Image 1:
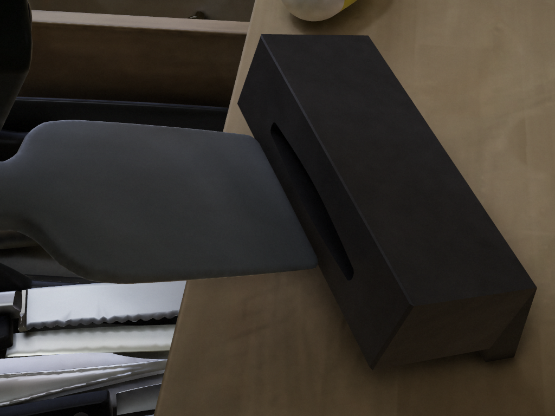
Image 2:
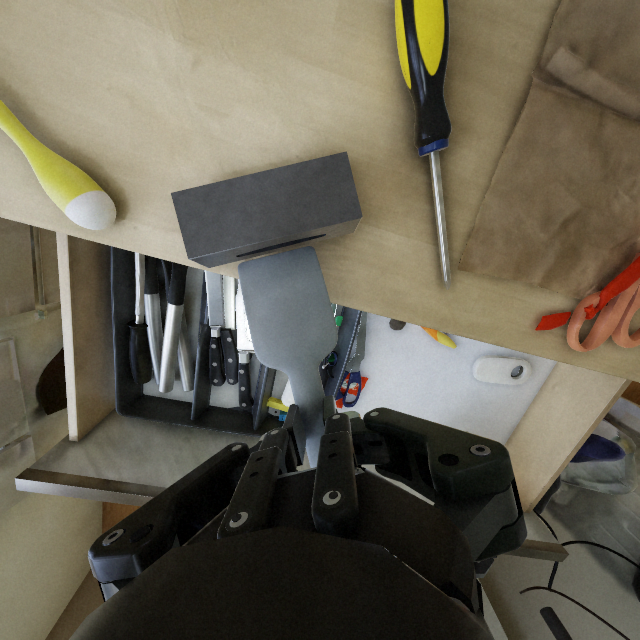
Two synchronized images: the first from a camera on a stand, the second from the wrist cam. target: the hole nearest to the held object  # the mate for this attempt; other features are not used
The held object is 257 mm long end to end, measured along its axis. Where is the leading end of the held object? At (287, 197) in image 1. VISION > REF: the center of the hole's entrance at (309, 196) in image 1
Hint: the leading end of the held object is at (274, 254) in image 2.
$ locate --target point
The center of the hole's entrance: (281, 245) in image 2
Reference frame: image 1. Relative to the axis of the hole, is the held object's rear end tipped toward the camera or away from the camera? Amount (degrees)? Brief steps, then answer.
If it were straight, the held object would be seen about 62° from end-on
It's seen about 58° from end-on
Its rear end leans 62 - 58 = 4° toward the camera, so its leading end points away from the camera
Answer: Toward, 4°
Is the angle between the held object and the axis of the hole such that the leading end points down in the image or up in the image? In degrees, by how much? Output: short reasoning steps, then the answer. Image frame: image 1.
Leading end at (287, 197)
50 mm back along its center line: (128, 198)
If it were straight, that would be at (124, 210)
The difference has a component of 11.8 px up in the image
At about 3.71 px/mm, that's 11.8 / 3.71 = 3.2 mm
Its rear end leans asin(3.2 / 50) = 4° that way, so its leading end points down in the image
Answer: Down, 4°
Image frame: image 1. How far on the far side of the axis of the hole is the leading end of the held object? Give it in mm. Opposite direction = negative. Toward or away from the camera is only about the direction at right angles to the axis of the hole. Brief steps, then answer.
Image 1: leading end at (287, 197), hole at (309, 196)
Image 2: leading end at (274, 254), hole at (281, 245)
Let g be the gap along the axis, d the offset away from image 1's camera, and s the offset downward in image 1
s ≈ -0.2 mm
In image 1 it looks 6.7 mm out along the axis: 0.87 g + 0.49 d = 6.7
In image 2 it looks -5.6 mm across the axis (right is positive): -0.62 d + 0.79 s = -5.6
Solving: g = 2.8 mm, d = 8.8 mm
Answer: 8.8
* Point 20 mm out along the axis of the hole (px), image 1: (247, 201)
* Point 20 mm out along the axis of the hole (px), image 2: (288, 275)
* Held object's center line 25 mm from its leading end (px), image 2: (283, 288)
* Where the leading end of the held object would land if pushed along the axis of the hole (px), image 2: (273, 250)
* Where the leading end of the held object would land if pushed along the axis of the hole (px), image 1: (295, 196)
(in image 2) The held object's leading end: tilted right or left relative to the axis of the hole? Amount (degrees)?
0°
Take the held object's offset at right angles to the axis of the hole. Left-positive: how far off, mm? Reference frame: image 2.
5.5 mm
